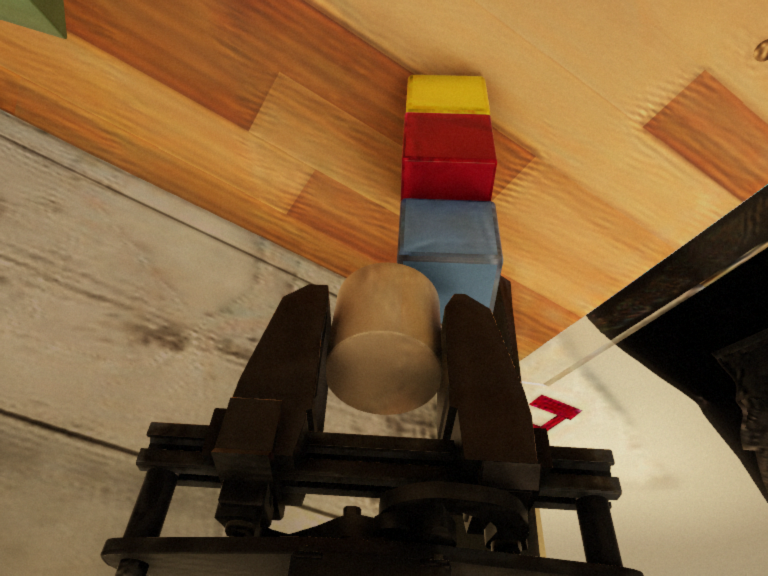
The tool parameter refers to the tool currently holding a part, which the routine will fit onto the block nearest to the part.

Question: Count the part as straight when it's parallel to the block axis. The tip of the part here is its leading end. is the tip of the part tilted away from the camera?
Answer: yes
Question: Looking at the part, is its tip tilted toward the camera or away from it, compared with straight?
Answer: away
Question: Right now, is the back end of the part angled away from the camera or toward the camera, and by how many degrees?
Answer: Toward the camera, 7.7 degrees
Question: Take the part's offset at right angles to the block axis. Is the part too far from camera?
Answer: No
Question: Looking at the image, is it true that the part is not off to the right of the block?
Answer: Yes
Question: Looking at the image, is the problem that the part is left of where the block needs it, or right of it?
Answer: It's left of it.
